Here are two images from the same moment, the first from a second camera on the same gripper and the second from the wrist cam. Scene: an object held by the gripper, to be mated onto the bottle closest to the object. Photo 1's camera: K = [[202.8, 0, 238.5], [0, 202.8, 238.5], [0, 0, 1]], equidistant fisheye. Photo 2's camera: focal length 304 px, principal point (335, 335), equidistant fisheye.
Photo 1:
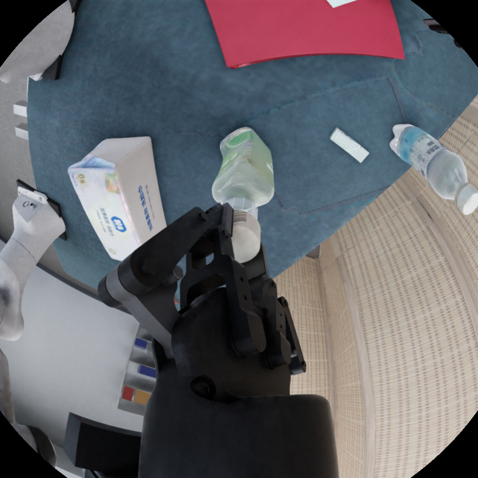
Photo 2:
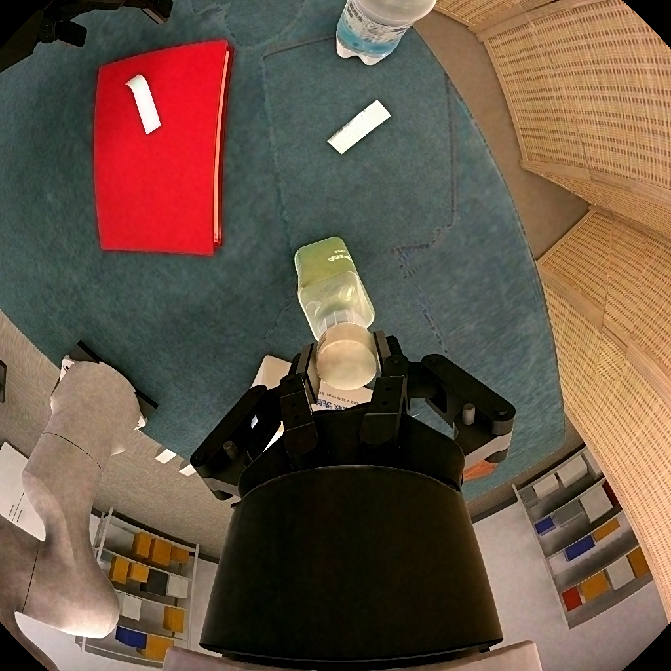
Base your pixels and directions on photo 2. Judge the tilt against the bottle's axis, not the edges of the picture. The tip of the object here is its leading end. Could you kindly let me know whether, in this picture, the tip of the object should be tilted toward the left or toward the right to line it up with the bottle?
The tip should be tilted toward the left.
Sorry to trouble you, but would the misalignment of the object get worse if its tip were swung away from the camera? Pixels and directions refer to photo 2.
Yes
